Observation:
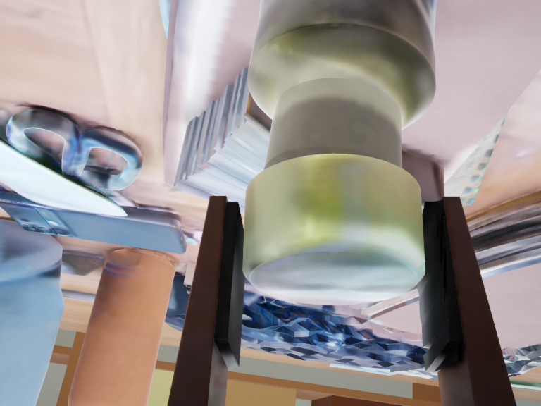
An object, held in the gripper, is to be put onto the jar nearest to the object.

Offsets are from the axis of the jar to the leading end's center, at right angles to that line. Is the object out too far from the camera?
No
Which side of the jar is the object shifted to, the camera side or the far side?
The camera side, 3 mm.
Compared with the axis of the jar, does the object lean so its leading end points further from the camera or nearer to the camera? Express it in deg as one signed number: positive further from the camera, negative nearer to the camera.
0.8
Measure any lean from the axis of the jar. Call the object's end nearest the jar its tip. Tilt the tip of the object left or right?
Right
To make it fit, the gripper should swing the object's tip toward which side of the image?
Right
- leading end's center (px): (331, 200)
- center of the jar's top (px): (331, 182)
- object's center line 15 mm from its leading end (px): (332, 252)
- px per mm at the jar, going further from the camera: 1.7
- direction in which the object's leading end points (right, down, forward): [0.03, -0.90, 0.44]
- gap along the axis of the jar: 7 mm
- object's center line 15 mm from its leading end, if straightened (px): (327, 252)
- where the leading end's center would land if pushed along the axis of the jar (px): (333, 178)
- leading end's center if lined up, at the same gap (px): (329, 204)
